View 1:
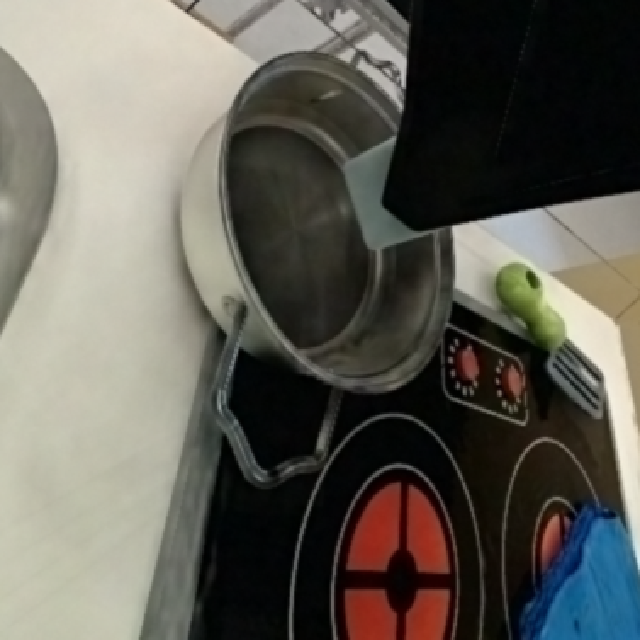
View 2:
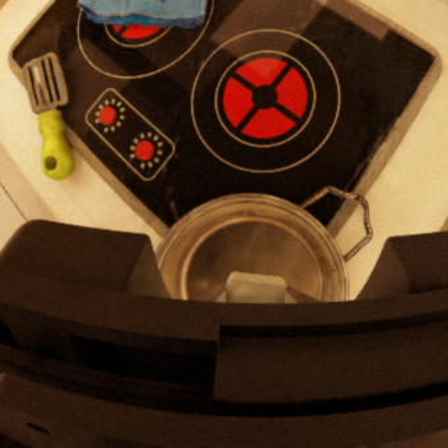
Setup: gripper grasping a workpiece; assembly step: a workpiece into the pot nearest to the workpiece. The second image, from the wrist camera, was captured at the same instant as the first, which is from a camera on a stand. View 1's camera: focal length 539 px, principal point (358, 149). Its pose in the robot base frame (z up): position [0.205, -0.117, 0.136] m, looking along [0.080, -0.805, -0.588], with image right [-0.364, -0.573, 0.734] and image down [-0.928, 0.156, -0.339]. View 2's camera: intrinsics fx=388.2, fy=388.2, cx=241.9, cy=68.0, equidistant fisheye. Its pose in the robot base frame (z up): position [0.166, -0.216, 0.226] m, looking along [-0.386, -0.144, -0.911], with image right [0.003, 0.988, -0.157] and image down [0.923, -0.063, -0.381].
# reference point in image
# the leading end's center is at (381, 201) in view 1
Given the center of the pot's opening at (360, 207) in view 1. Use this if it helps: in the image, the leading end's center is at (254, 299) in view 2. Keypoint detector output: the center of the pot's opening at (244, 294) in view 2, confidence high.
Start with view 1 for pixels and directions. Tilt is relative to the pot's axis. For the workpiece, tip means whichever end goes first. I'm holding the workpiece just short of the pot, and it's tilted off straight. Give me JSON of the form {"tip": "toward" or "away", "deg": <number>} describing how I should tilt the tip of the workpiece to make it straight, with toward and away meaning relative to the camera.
{"tip": "toward", "deg": 7}
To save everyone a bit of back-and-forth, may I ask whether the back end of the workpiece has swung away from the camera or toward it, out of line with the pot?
Toward
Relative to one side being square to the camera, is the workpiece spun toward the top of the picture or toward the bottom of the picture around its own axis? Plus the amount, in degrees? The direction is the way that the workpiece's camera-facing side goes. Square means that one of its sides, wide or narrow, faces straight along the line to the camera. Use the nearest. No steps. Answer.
up, 6 degrees
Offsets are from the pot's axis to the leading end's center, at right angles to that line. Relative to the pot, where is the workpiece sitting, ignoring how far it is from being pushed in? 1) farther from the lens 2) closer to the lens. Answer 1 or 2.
2
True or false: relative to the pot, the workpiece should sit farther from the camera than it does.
True
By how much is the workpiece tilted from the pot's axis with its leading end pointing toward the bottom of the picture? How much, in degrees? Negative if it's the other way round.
2
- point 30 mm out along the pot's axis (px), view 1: (443, 176)
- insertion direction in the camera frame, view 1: [-0.73, 0.34, 0.59]
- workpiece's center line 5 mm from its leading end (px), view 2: (254, 301)
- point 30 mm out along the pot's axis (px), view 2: (232, 307)
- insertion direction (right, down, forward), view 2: [0.16, 0.38, 0.91]
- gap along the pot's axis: 12.6 mm
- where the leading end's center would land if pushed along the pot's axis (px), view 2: (257, 294)
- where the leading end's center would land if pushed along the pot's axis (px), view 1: (348, 213)
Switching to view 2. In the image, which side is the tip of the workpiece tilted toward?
Left
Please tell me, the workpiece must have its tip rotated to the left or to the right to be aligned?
To the right.
